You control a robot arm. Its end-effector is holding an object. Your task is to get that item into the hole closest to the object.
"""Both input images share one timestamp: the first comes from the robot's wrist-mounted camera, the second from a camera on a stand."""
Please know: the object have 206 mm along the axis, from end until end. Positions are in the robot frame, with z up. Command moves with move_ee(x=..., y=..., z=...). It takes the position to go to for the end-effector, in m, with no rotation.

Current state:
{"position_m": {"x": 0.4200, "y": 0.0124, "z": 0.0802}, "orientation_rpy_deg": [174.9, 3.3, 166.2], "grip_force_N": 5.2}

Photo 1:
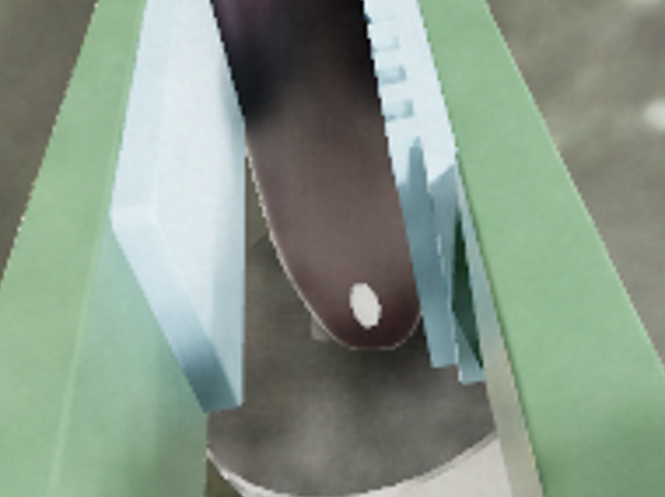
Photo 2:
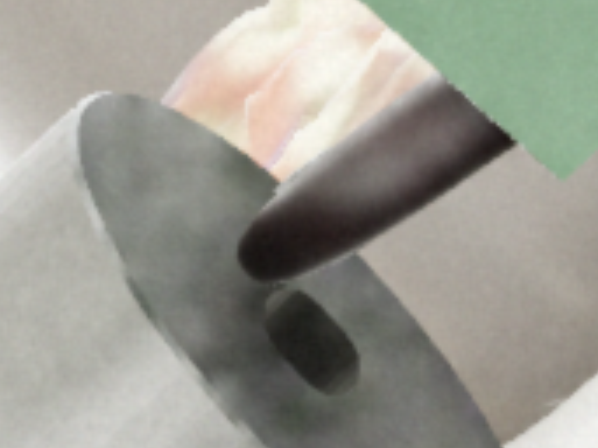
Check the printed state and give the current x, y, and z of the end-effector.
{"x": 0.4200, "y": 0.0124, "z": 0.0802}
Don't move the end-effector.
move_ee(x=0.4200, y=0.0124, z=0.0802)
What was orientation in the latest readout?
[174.9, 3.3, 166.2]
